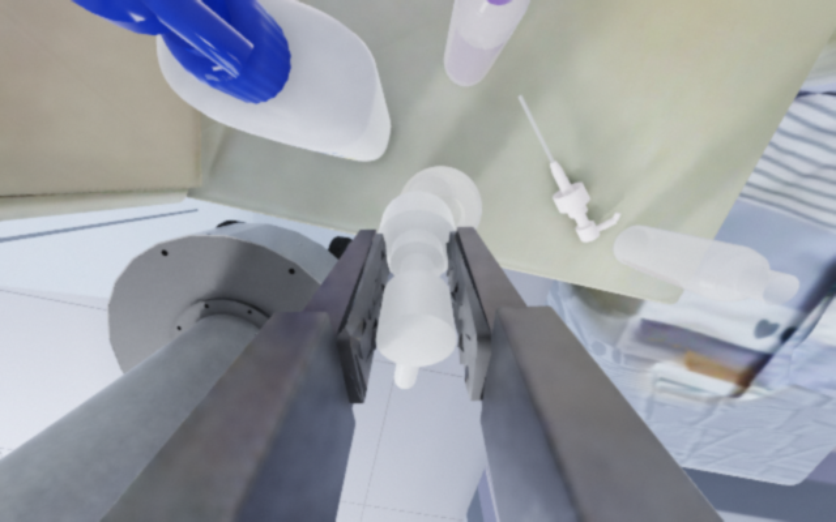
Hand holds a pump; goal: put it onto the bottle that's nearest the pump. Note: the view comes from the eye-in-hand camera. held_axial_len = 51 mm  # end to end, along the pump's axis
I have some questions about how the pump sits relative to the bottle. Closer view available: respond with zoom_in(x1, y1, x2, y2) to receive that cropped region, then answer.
zoom_in(320, 130, 590, 400)
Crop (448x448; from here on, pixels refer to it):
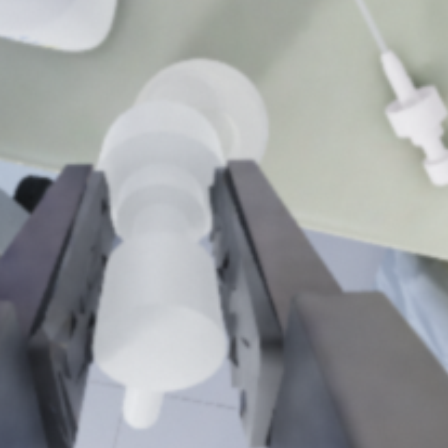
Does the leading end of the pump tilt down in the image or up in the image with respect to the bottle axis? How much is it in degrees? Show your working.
Leading end at (161,156)
50 mm back along its center line: (155,357)
If it were straight, that would be at (157,237)
The difference has a component of 131.1 px down in the image
At about 8.07 px/mm, that's 131.1 / 8.07 = 16.2 mm
Its back end leans asin(16.2 / 50) = 19° that way, so its leading end points up in the image
So: up, 19°
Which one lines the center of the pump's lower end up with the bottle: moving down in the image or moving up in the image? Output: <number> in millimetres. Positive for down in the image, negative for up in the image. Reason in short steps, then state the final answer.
Leading end at (161,156), bottle at (201,138)
Gap along the axis ≈ 39.4 mm
Pushed straight on, it lands at (163,135)
Its miss has a component of 3.0 px up in the image
Scale that way ≈ 3.39 px/mm
Offset = 3.0 / 3.39 = 0.9 mm
So: 0.9
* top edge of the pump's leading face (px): (161,99)
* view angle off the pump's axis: 28°
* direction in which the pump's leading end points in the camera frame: [0.01, -0.59, 0.81]
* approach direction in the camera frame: [0.01, -0.29, 0.96]
